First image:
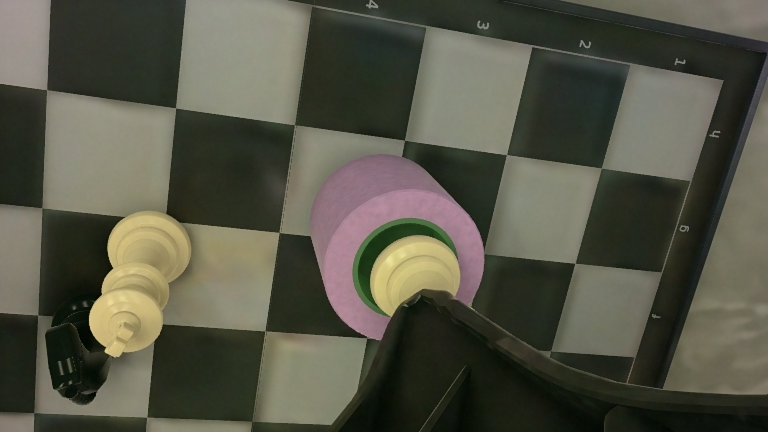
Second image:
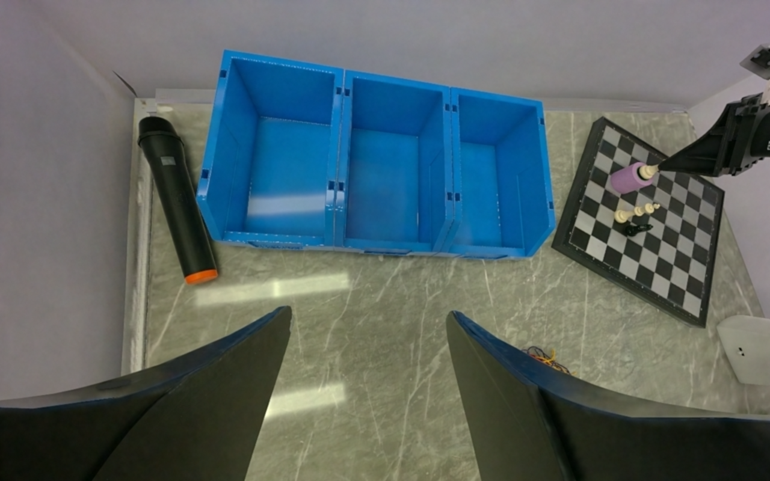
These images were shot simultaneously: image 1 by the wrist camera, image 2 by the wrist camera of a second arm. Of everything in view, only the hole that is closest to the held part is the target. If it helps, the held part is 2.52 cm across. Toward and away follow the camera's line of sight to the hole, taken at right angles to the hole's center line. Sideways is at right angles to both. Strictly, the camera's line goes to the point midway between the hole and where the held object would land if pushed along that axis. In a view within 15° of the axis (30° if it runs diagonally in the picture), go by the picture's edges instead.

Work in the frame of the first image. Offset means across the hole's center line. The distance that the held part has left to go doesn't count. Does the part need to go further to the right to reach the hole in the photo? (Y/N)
N
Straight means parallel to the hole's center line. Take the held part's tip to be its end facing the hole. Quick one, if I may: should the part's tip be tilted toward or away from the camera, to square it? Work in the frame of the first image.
Away
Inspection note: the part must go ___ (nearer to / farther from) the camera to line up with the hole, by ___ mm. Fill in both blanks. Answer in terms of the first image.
Nearer to, 2.3 mm
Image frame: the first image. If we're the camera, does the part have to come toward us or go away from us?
toward us
